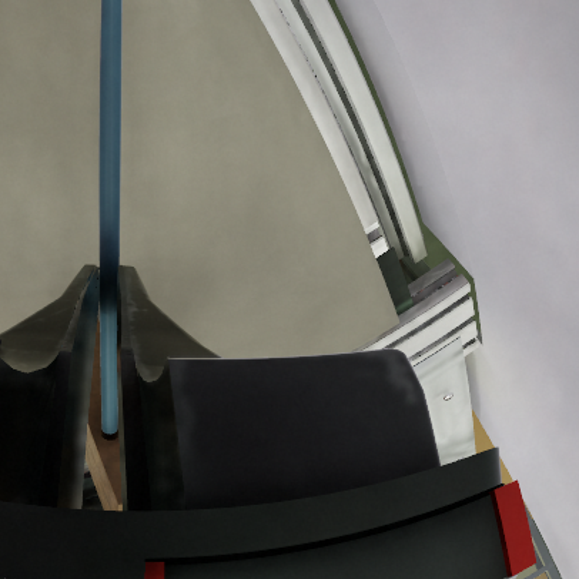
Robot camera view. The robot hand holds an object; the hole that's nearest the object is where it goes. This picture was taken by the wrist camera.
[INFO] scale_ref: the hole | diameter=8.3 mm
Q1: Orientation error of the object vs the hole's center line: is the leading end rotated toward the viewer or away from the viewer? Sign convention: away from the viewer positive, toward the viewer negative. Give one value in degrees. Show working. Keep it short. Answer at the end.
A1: Leading end at [109, 429]
50 mm back along its center line: [109, 351]
If it were straight, that would be at [110, 353]
The difference has a component of 2.6 px away from the viewer
At about 2.08 px/mm, that's 2.6 / 2.08 = 1.2 mm
Its back end leans asin(1.2 / 50) = 1° that way, so its leading end points toward the viewer
Answer: -1
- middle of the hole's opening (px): [110, 432]
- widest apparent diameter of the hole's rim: 20 px
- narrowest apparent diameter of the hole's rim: 16 px
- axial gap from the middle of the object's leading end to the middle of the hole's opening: 2.8 mm
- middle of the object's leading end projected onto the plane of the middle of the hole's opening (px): [109, 432]
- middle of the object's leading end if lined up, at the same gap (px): [110, 429]
